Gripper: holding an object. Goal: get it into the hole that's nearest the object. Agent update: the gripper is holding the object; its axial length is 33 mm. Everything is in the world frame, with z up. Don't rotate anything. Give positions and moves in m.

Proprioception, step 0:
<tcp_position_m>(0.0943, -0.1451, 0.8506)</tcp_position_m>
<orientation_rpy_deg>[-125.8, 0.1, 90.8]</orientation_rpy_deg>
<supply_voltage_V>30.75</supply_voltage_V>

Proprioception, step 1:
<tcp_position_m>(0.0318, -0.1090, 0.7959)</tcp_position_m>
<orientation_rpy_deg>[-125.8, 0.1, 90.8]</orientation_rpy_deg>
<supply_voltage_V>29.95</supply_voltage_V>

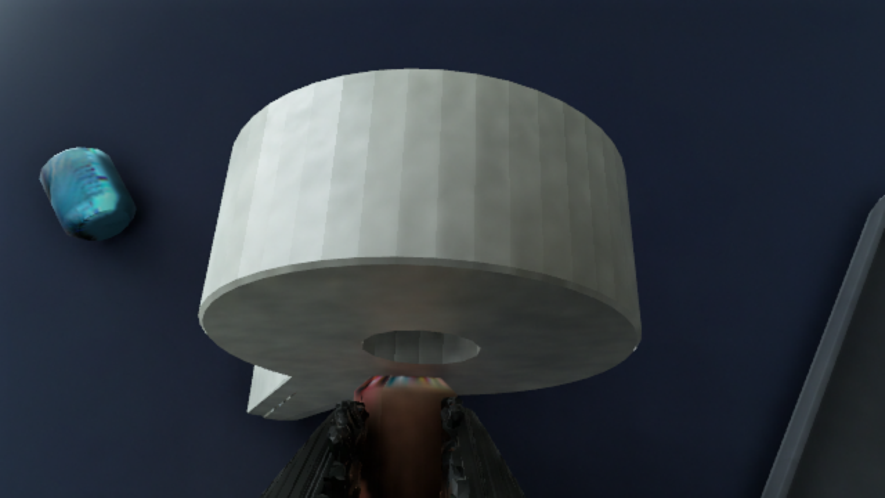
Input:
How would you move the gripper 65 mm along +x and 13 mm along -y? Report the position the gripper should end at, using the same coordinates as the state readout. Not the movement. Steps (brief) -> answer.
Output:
Now at (0.0318, -0.1090, 0.7959)
Move by (0.0650, -0.0130, 0.0000)
x: 0.0318 + 0.0650 = 0.0968
y: -0.1090 - 0.0130 = -0.1220
z: 0.7959 + 0.0000 = 0.7959
Final answer: (0.0968, -0.1220, 0.7959)
